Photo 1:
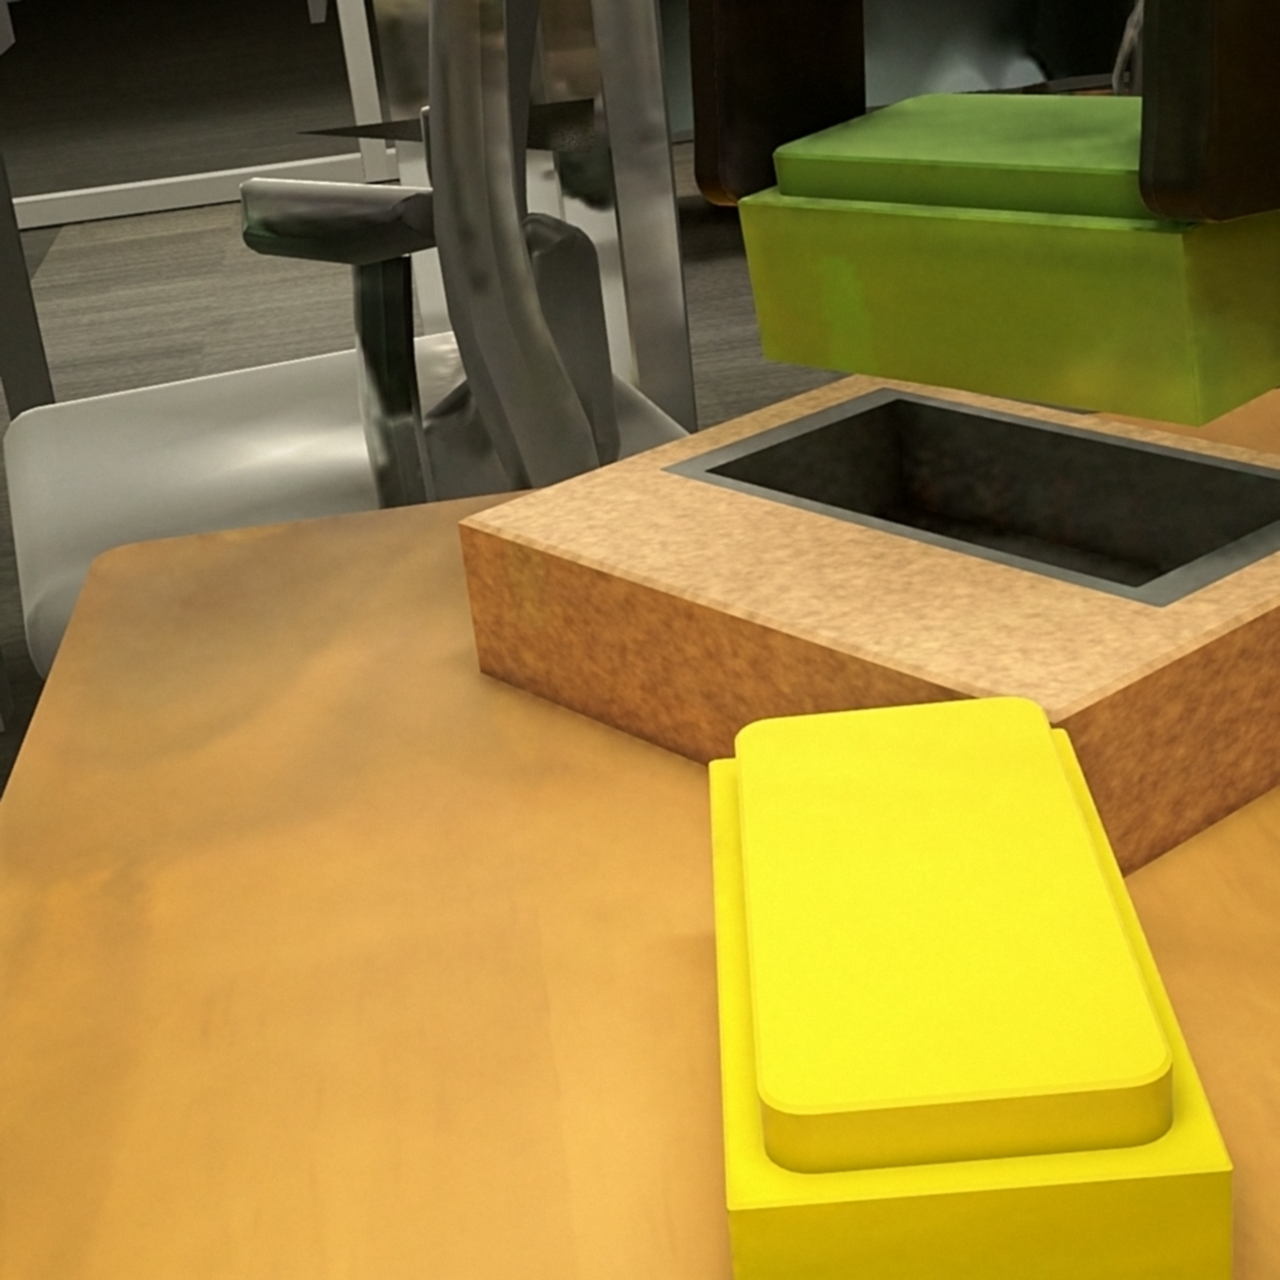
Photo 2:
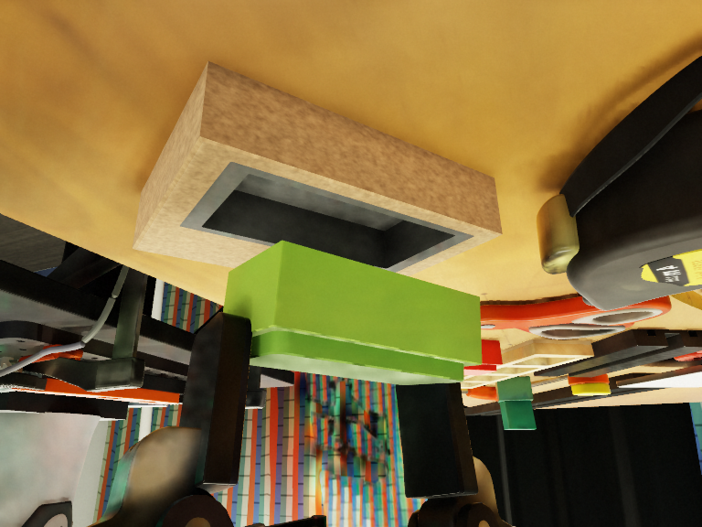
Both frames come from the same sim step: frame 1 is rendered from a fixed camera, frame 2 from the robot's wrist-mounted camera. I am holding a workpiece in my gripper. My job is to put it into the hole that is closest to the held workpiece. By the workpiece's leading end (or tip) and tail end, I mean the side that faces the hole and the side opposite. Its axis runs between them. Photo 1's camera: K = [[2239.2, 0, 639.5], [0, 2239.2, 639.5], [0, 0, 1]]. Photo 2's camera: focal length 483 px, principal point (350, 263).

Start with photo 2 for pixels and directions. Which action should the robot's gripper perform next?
Tilt the workpiece's tail end 4° right, pivoting on its leading end. Move the workpiece 7.2 mm left. Then push it straight in.

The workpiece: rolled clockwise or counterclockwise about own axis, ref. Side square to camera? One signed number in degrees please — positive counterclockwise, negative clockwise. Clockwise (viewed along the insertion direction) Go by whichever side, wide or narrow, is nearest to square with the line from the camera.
-34
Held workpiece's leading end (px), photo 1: (1059, 344)
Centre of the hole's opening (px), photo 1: (1001, 481)
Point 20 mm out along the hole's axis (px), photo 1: (993, 310)
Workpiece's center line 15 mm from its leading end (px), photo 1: (1042, 212)
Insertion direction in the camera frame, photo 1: [0.11, 0.92, 0.39]
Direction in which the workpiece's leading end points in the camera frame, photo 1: [0.19, 0.90, 0.39]
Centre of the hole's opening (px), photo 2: (332, 231)
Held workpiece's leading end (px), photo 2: (358, 284)
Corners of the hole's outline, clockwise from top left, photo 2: (247, 173), (455, 235), (387, 268), (201, 227)
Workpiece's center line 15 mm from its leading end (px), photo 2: (354, 337)
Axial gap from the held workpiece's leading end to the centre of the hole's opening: 16.1 mm
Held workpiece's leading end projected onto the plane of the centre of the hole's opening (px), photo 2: (356, 231)
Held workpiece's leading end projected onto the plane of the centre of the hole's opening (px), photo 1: (1064, 482)

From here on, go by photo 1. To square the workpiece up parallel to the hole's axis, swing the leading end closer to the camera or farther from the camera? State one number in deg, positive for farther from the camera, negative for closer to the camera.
-1
